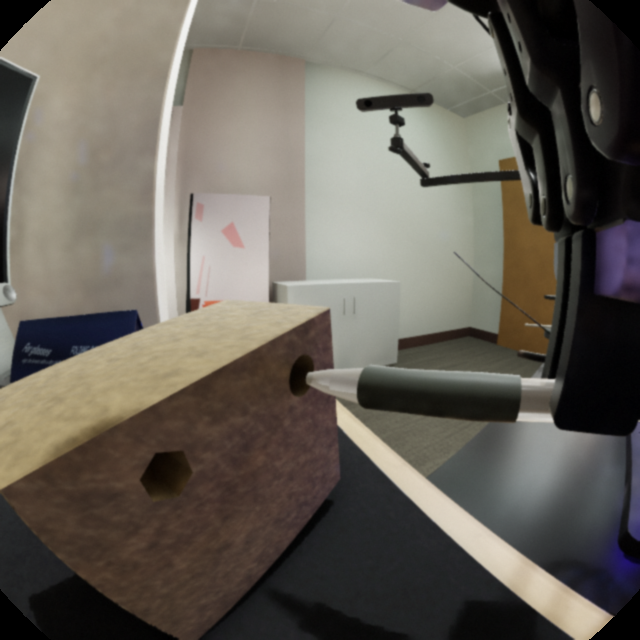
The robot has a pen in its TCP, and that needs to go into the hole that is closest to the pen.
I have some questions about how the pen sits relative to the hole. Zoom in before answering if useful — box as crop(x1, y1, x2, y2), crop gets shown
crop(240, 280, 430, 470)
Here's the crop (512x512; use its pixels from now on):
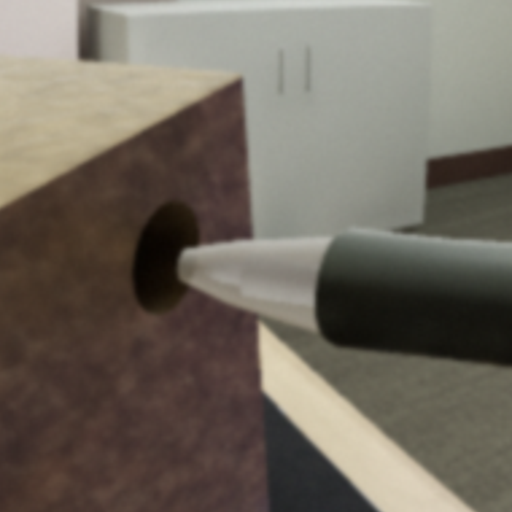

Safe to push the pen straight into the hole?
Not yet. Tilt the pen's tail end 3.8° down in the image, pivoting on its leading end. Then push it straight in.
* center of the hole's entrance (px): x=168, y=258
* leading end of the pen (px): x=186, y=265
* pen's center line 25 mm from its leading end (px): x=417, y=295
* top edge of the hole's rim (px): x=181, y=201
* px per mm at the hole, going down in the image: 9.3
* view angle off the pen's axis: 57.6°
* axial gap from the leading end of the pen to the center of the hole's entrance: 2 mm
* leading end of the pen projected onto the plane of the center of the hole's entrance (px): x=168, y=261
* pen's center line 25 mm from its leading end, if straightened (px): x=415, y=314
